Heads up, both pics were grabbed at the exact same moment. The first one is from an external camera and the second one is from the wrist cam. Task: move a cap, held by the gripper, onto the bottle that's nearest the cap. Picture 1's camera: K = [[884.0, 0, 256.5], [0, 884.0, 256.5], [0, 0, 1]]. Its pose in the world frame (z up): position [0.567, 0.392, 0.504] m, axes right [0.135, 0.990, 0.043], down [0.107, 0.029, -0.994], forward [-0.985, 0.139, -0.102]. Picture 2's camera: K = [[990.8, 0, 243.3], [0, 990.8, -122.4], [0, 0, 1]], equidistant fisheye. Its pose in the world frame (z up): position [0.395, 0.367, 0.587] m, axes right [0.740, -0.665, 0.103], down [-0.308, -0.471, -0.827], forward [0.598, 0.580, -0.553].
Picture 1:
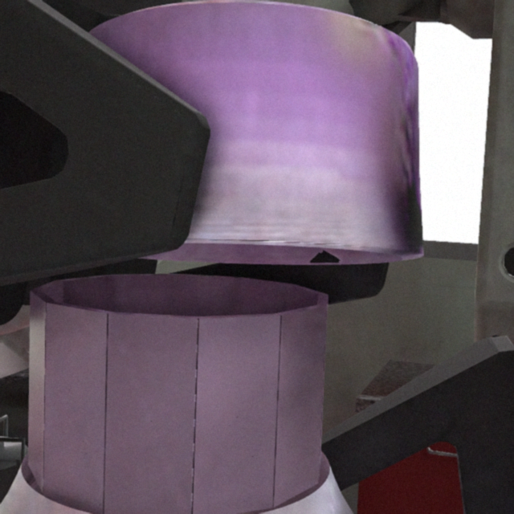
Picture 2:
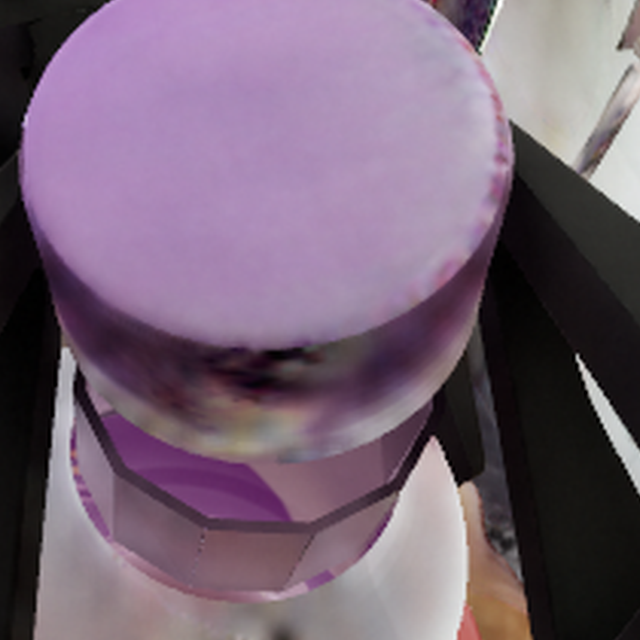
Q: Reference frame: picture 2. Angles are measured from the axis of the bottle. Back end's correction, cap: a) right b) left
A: a

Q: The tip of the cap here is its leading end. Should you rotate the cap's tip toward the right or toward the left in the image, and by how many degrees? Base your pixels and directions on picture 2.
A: Toward the left, 6°

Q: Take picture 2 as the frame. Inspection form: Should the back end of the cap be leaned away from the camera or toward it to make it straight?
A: The back end should be leaned 7° away from the camera.

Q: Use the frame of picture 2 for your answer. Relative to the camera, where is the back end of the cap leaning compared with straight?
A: Toward the camera

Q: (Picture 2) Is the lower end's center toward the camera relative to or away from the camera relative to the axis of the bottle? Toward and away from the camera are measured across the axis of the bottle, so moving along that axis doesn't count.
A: away

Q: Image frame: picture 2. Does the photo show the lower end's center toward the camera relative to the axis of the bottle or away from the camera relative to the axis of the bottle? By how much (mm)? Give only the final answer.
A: away, 9.7 mm

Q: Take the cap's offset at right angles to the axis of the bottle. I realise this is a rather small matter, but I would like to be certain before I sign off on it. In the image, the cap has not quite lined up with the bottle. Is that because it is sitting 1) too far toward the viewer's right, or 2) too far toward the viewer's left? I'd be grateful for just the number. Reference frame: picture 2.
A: 2

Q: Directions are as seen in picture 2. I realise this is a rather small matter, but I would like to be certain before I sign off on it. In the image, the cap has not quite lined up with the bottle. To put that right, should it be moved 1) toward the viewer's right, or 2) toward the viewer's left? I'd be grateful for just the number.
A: 1
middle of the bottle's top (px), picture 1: (182, 291)
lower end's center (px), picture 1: (241, 255)
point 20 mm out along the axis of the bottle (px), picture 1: (187, 151)
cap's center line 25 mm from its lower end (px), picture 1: (247, 75)
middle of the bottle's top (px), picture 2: (263, 363)
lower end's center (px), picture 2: (267, 263)
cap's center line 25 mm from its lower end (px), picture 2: (265, 139)
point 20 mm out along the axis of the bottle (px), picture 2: (288, 269)
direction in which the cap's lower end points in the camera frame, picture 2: [0.02, 0.77, 0.64]
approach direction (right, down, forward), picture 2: [-0.10, 0.83, 0.55]
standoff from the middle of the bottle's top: 6.1 mm
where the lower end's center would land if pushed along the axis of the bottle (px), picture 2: (260, 291)
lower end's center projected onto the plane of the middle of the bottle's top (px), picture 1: (240, 300)

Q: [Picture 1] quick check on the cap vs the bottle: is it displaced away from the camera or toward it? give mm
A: toward the camera, 5.8 mm

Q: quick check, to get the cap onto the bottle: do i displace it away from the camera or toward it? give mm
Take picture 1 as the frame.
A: away from the camera, 5.8 mm
